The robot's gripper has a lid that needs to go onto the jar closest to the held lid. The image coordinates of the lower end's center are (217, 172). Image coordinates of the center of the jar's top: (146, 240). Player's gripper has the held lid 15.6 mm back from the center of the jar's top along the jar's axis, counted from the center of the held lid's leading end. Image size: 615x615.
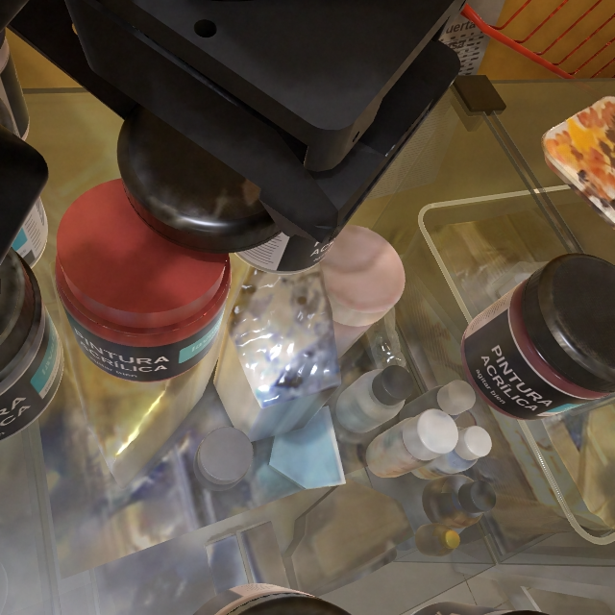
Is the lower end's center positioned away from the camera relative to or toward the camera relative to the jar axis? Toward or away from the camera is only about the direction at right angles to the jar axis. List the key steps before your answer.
Lower end at (217, 172), jar at (146, 240)
Gap along the axis ≈ 15.6 mm
Pushed straight on, it lands at (213, 198)
Its miss has a component of 48.6 px away from the camera
Scale that way ≈ 2.07 px/mm
Offset = 48.6 / 2.07 = 23.5 mm
=> Away
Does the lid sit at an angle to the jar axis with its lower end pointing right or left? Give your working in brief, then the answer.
Lower end at (217, 172)
10 mm back along its center line: (217, 155)
If it were straight, that would be at (220, 153)
The difference has a component of 2.7 px left
At about 2.8 px/mm, that's 2.7 / 2.8 = 1.0 mm
Its top leans asin(1.0 / 10) = 6° that way, so its lower end points right
=> Right
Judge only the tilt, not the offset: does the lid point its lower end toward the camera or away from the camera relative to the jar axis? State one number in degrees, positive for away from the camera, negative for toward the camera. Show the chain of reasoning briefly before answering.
If it were straight, the lid would be seen about 42° from end-on
It's seen about 35° from end-on
Its top leans 42 - 35 = 7° toward the camera, so its lower end points away from the camera
=> 7
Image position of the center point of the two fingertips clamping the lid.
(224, 172)
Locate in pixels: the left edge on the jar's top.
(56, 231)
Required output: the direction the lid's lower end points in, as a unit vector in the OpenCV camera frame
[-0.18, 0.34, 0.92]
